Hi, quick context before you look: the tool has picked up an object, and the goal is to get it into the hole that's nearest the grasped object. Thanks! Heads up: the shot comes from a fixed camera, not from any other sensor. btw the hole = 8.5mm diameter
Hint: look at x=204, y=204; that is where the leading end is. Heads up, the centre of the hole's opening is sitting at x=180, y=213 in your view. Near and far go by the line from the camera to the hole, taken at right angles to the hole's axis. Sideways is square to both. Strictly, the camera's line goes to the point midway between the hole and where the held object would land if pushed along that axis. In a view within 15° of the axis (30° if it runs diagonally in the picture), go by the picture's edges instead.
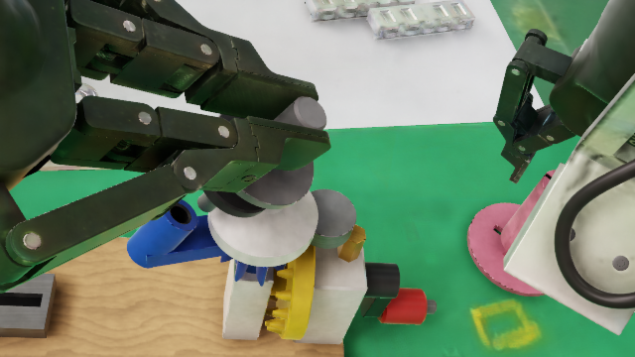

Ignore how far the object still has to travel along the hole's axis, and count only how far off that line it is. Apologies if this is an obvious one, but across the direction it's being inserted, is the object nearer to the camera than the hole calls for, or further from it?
further
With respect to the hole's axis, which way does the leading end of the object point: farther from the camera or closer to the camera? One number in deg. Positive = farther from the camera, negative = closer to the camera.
13
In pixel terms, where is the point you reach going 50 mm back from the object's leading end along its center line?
x=267, y=150
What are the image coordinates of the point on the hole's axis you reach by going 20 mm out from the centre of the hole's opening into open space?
x=205, y=185
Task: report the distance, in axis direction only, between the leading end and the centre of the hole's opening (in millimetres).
5.4 mm
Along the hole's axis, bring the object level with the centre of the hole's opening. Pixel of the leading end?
x=198, y=211
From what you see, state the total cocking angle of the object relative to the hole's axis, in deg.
13°
